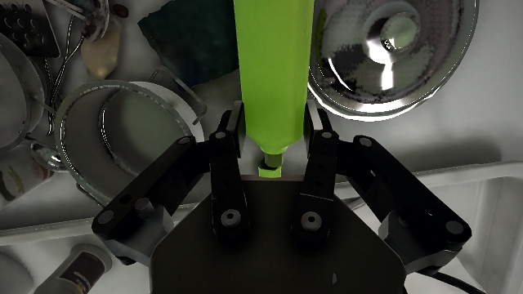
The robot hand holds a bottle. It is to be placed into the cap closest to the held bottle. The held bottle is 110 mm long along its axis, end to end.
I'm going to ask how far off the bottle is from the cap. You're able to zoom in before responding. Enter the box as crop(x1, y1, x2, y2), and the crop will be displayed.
crop(210, 110, 310, 210)
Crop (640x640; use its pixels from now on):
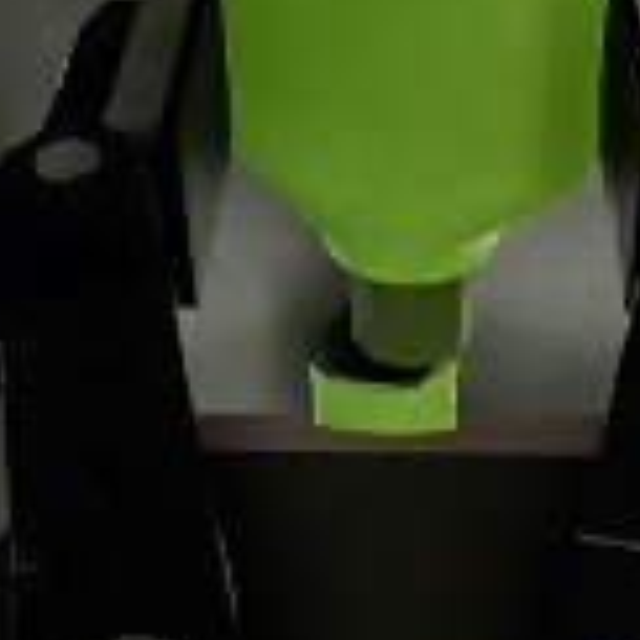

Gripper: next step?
Shift the bottle 3 mm to the left and 3 mm further from the camera. Then push it straight in.
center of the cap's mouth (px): (383, 341)
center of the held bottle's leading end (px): (411, 330)
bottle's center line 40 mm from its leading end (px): (409, 37)
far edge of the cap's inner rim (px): (383, 302)
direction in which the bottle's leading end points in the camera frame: [0.04, 0.82, 0.57]

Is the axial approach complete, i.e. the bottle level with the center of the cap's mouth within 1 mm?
no
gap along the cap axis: 4 mm
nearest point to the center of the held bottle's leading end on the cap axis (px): (383, 314)
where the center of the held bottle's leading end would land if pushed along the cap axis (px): (412, 357)
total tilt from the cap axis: 0°
